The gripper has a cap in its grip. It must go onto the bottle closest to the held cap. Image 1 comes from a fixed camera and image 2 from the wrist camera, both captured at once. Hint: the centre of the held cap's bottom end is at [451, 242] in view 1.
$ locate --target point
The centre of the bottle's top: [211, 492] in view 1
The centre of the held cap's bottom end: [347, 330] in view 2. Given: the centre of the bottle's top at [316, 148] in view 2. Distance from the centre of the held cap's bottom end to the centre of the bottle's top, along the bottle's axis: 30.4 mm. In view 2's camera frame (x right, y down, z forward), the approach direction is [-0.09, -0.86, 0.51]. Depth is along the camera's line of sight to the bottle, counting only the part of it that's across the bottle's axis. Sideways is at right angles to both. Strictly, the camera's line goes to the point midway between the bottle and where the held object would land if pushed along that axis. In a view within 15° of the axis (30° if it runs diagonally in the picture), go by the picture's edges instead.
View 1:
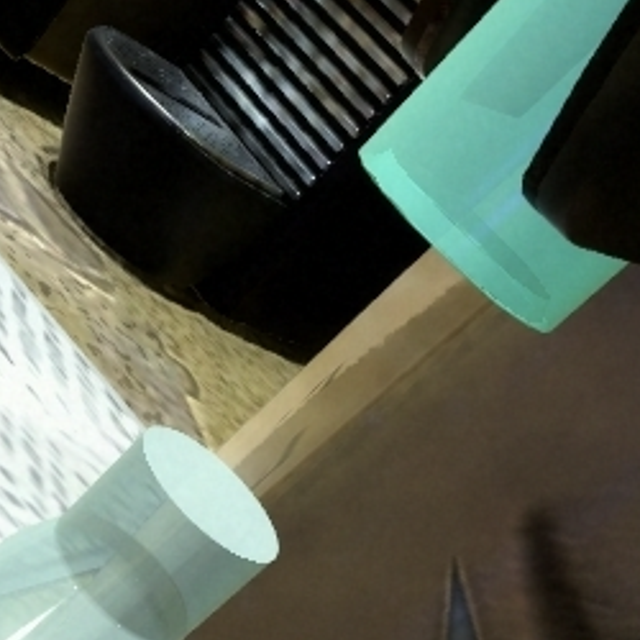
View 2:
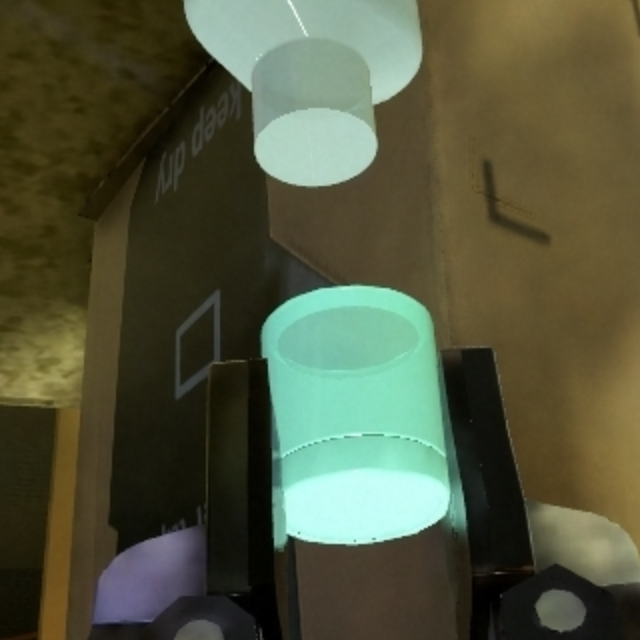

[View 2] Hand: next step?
Shift the cap 2.3 mm left. Then guide it straight on.
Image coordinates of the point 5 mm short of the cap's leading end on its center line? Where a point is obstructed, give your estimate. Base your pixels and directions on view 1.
[498, 196]
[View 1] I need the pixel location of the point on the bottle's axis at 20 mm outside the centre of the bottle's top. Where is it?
[366, 342]
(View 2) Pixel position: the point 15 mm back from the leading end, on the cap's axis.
[355, 433]
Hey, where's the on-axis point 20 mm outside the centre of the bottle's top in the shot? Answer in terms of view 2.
[324, 264]
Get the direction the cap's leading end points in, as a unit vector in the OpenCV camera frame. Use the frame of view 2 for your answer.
[-0.09, -0.85, 0.51]
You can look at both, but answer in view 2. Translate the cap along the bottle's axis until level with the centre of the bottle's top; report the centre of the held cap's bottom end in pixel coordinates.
[332, 149]
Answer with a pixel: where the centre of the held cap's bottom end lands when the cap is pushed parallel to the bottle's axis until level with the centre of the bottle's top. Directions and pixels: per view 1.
[208, 478]
